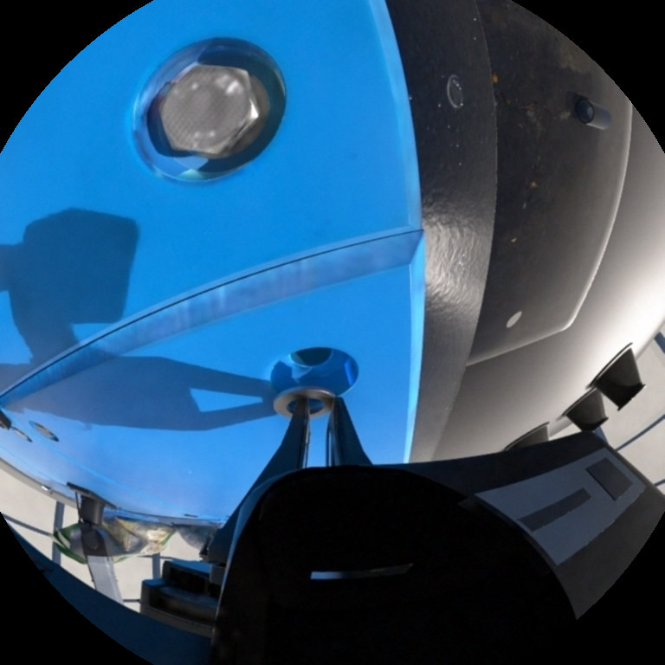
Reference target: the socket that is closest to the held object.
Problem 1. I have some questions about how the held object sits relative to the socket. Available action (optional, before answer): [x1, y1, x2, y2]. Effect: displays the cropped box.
[210, 280, 410, 480]
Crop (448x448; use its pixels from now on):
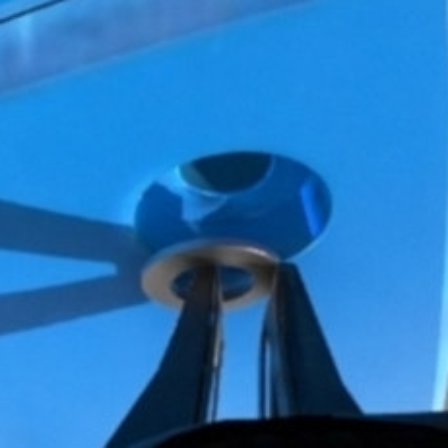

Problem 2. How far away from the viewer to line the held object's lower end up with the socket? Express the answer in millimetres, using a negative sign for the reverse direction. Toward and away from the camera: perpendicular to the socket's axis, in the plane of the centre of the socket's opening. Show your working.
Leading end at (211, 273), socket at (233, 221)
Gap along the axis ≈ 3.7 mm
Pushed straight in, it lands at (210, 259)
Its miss has a component of 34.7 px away from the viewer
Scale that way ≈ 2.72 px/mm
Offset = 34.7 / 2.72 = 12.8 mm
So: -12.8

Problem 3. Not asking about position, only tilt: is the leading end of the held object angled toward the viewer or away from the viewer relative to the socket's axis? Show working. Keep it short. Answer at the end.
If it were straight, the held object would be seen about 58° from end-on
It's seen about 62° from end-on
Its tail end leans 62 - 58 = 4° away from the viewer, so its leading end points toward the viewer
So: toward
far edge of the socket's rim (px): (238, 273)
